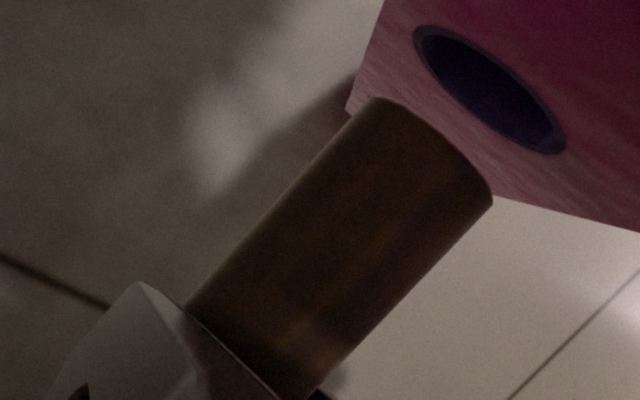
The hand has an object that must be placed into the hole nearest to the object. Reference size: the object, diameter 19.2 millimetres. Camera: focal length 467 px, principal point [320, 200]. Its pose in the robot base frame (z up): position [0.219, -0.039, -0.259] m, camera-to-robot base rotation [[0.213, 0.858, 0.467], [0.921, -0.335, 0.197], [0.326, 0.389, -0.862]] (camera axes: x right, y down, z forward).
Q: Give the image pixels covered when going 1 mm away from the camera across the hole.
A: 2.5

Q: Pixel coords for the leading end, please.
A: [434, 145]

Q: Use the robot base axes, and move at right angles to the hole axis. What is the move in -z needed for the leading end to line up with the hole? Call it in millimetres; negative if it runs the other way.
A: 1.9

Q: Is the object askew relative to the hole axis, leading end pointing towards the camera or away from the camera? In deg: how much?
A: 1° away

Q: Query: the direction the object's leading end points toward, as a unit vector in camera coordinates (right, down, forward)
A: [0.67, -0.74, -0.08]

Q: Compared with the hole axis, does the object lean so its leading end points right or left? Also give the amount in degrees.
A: 1° right

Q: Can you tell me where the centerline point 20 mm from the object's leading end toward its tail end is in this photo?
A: [321, 267]

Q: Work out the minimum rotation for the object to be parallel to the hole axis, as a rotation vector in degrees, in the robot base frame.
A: [0, 0, 1]

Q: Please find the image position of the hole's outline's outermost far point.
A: [468, 108]

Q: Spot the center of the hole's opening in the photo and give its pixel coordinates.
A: [483, 92]

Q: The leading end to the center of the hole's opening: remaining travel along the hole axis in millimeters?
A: 9.2 mm

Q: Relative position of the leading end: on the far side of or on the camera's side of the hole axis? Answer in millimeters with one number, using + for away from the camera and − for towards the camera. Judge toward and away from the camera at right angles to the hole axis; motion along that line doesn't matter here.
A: -2.5

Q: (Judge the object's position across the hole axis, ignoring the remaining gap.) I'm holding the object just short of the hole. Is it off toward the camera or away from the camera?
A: It's off toward the camera.

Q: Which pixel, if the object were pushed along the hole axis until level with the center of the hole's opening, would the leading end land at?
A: [486, 87]

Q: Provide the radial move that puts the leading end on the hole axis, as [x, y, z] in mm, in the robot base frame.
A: [1.4, 0.9, -1.9]

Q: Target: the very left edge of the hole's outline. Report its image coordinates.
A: [421, 41]

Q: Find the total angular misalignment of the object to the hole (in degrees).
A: 1
